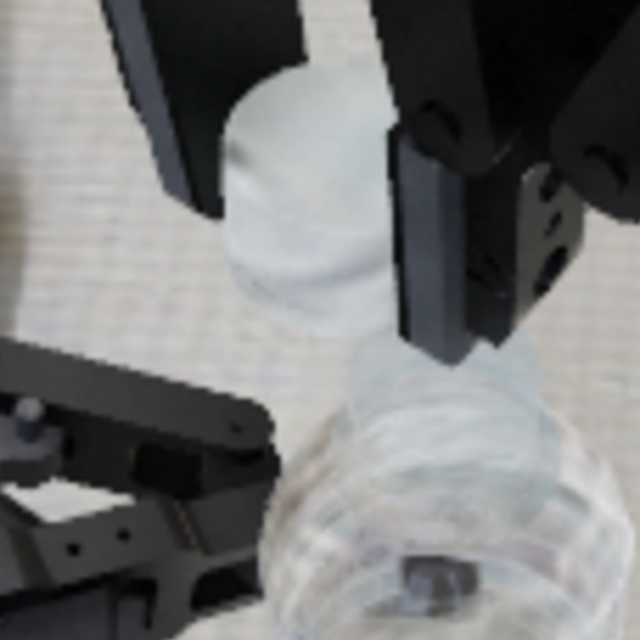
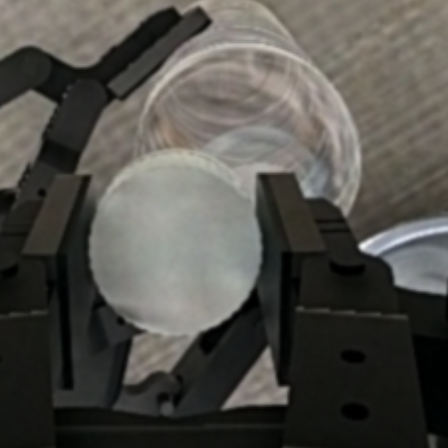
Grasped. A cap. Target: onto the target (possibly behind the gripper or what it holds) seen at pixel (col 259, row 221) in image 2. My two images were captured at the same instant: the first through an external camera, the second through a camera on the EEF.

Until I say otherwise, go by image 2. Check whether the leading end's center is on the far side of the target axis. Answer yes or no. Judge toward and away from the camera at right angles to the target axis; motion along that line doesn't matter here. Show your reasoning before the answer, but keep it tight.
Image 2: leading end at [176, 229], target at [259, 221]
Image 1: leading end at [348, 247], target at [445, 374]
Let g be the gap along the axis, d the offset away from image 2's camera, and s the offset to the right in image 2
s ≈ -16.2 mm
In image 2 it looks -1.6 mm out along the axis: 0.35 g + 0.93 d + 0.13 s = -1.6
In image 1 it looks 15.4 mm out along the axis: 0.61 g - 0.67 d - 0.43 s = 15.4
Solving: g = 10.2 mm, d = -3.3 mm
Final answer: No
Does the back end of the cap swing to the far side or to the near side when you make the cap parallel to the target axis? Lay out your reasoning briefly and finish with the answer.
Leading end at [176, 229]
10 mm back along its center line: [174, 242]
If it were straight, that would be at [174, 250]
The difference has a component of 6.9 px to the near side
At about 5.31 px/mm, that's 6.9 / 5.31 = 1.3 mm
Its back end leans asin(1.3 / 10) = 7° that way, so its leading end points to the far side
Final answer: Far side
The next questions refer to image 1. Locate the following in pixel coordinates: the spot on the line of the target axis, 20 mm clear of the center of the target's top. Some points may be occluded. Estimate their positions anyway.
[444, 267]
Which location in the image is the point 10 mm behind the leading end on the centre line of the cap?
[350, 182]
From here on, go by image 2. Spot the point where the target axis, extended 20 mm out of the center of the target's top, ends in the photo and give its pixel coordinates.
[267, 260]
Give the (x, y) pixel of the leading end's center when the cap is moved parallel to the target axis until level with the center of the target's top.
[177, 211]
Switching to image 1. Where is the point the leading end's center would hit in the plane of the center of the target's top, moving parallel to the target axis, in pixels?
[353, 302]
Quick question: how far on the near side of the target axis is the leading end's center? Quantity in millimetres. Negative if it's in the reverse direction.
-12.1
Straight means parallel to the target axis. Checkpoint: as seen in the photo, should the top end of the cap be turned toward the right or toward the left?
left
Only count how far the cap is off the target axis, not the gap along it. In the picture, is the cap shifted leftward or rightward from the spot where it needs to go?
It's shifted leftward.
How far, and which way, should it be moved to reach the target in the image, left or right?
11.4 mm right
